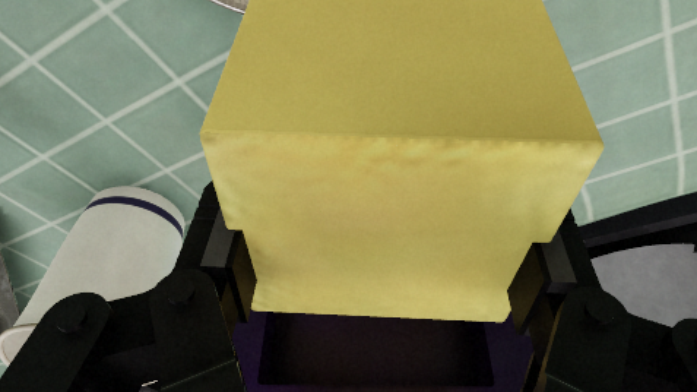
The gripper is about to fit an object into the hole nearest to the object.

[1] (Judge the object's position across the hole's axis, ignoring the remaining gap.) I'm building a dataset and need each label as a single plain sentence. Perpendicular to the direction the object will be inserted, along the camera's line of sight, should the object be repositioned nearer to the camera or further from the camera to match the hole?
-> It should be repositioned nearer to the camera.

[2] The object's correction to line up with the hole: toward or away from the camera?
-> Toward

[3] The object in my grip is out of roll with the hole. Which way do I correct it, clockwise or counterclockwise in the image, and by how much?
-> Counterclockwise, by 2°.

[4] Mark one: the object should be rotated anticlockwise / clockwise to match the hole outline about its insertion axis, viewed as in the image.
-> anticlockwise

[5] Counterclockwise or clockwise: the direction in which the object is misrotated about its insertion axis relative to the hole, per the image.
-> clockwise
